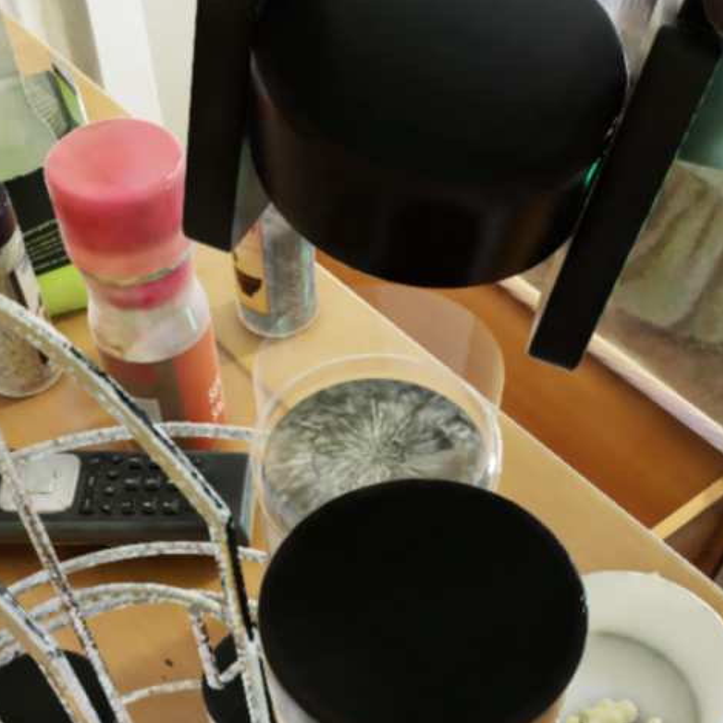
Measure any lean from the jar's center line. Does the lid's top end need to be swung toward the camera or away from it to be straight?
The top end needs to be swung away from the camera.
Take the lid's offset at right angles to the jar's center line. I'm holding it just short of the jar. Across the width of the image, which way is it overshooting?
To the right.
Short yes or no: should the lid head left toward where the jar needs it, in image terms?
Yes
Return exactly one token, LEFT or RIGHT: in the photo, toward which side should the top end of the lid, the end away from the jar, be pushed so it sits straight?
LEFT
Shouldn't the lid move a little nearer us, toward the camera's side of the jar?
Yes
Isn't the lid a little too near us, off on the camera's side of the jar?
No
